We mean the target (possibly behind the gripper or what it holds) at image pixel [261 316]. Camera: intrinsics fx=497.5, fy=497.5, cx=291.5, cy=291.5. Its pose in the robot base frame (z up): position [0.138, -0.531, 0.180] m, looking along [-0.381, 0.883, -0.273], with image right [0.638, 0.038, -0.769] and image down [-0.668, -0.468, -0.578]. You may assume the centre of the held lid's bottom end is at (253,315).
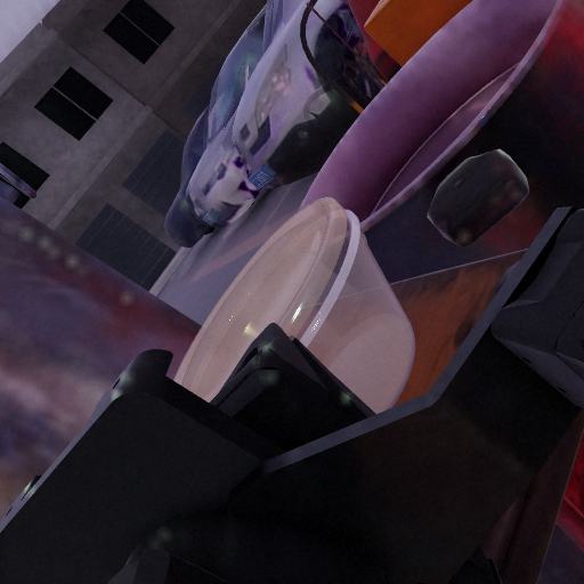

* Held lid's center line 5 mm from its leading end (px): (246,310)
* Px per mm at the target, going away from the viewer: 0.5
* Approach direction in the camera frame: [0.77, 0.58, 0.27]
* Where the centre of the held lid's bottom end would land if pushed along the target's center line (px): (258,319)

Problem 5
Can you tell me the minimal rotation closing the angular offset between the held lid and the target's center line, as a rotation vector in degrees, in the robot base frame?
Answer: [-1, 0, 0]

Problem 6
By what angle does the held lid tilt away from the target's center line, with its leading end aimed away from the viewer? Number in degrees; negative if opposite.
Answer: +0.5

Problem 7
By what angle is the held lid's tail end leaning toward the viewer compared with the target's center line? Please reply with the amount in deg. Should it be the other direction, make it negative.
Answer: +0.5

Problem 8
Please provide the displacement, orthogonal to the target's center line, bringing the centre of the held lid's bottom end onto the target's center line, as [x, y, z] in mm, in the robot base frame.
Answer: [2.4, 0.1, 0.0]

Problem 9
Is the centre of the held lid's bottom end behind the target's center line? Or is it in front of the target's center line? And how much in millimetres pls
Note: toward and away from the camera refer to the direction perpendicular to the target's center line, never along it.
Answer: Can't tell exactly from this view: probably between 7.0 mm in front and 3.0 mm behind. I'd look again from closer, or from another side.

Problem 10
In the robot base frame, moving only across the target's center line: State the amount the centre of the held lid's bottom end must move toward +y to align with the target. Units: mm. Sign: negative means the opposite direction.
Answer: +0.1
